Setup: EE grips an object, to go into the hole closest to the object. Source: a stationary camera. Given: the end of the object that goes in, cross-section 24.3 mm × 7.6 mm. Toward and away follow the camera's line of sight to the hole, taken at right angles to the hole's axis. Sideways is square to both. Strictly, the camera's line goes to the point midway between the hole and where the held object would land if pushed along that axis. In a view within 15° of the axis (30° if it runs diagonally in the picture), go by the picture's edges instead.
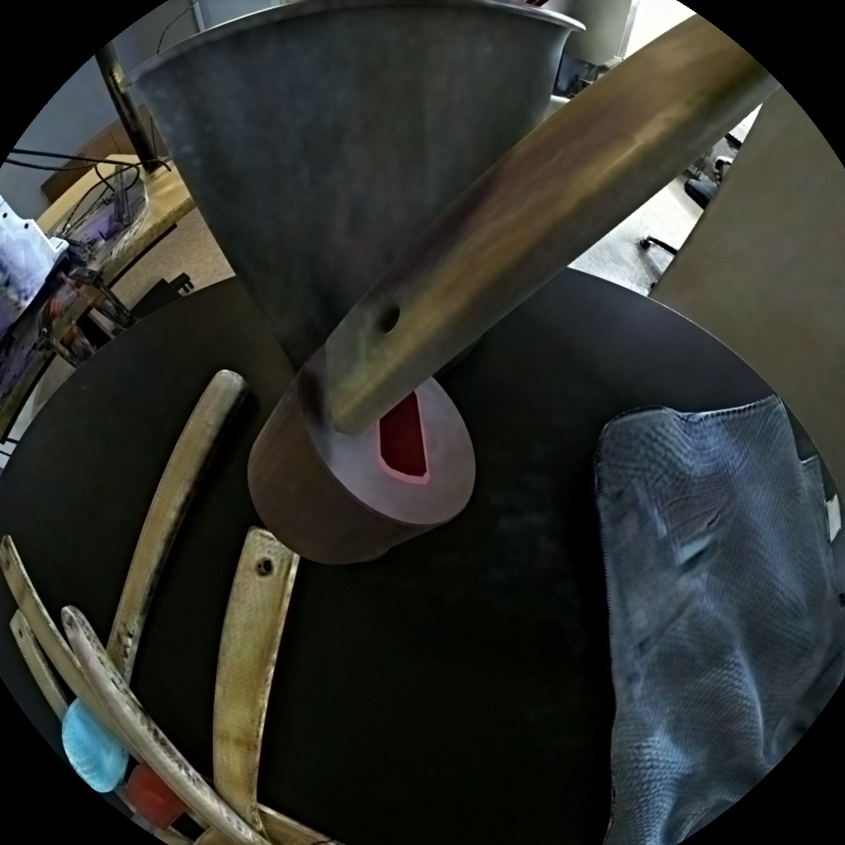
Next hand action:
Twist the object 9.8° clockwise, as seen from its back end. Shift the object 15 mm down in the image and 14 mm away from the camera. Then push it straight in.
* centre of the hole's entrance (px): [401, 420]
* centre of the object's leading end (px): [338, 387]
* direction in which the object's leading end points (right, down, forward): [-0.64, 0.50, 0.58]
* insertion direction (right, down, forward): [-0.64, 0.50, 0.58]
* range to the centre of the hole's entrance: 8.3 cm
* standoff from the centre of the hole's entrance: 5 mm
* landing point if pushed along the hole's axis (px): [327, 401]
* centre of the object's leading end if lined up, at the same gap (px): [414, 409]
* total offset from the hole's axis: 20 mm
